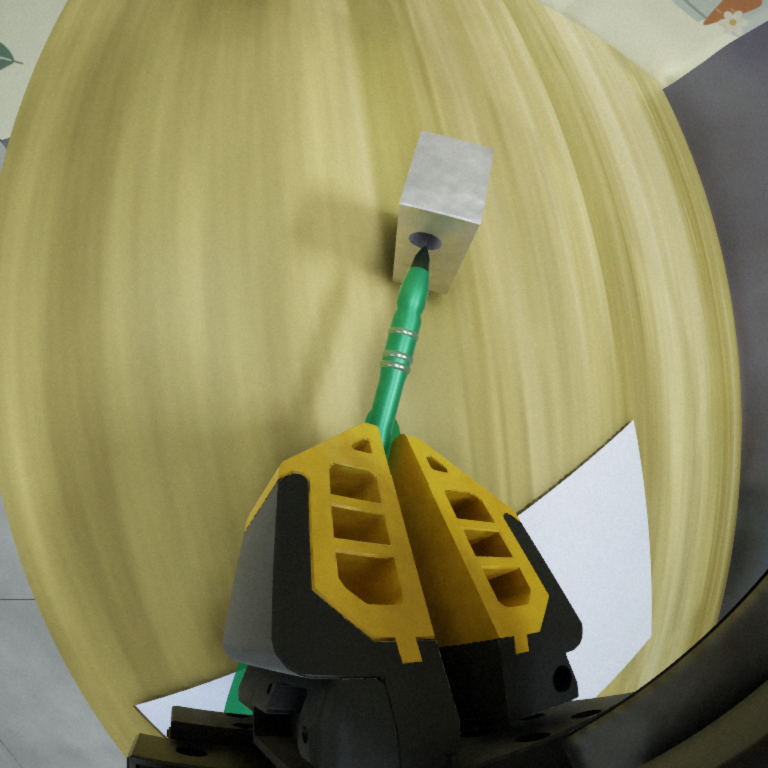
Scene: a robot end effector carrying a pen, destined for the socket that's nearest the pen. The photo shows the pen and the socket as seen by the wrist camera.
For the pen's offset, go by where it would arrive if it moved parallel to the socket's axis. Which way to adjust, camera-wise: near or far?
Near.
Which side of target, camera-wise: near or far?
Far.
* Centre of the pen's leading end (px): [424, 247]
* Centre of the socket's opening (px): [425, 241]
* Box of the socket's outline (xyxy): [408, 232, 442, 249]
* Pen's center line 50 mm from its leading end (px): [386, 401]
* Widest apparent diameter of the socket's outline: 34 px
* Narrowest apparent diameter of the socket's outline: 16 px
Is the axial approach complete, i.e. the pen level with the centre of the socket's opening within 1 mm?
Yes
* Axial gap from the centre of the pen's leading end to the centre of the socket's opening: 0 mm
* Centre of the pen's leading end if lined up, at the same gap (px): [425, 241]
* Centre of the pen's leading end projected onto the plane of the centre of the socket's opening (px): [424, 247]
